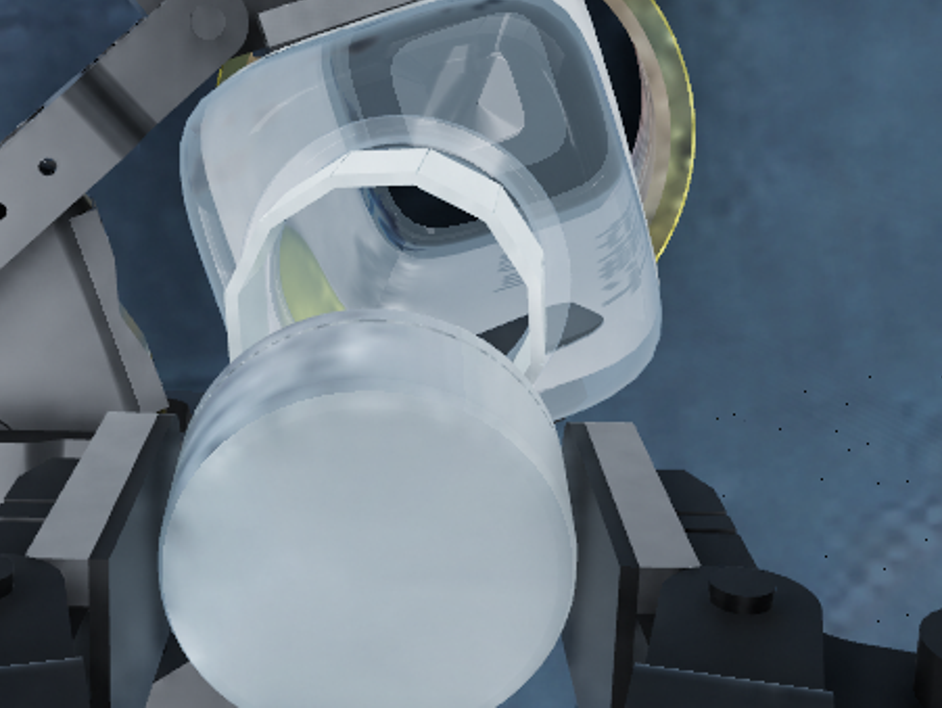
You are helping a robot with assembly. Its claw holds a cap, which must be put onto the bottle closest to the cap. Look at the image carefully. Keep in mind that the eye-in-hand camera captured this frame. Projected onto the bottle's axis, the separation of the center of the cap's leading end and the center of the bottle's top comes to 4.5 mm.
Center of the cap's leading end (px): (372, 483)
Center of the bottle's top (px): (383, 329)
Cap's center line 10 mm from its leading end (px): (370, 533)
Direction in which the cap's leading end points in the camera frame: [-0.04, -0.32, 0.95]
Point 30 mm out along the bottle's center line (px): (343, 426)
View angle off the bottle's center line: 17.8°
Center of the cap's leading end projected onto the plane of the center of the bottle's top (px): (377, 467)
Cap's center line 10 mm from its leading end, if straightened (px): (360, 522)
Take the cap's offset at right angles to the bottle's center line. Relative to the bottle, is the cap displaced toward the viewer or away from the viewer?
Away from the viewer
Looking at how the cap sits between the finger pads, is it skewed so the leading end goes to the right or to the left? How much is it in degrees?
0.3° right
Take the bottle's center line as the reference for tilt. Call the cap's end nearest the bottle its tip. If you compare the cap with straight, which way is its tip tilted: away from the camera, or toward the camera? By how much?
Toward the camera, 4.9 degrees
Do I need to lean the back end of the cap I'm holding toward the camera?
Yes.
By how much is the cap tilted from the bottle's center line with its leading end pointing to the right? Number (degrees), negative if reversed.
-7.6
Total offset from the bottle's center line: 15.7 mm
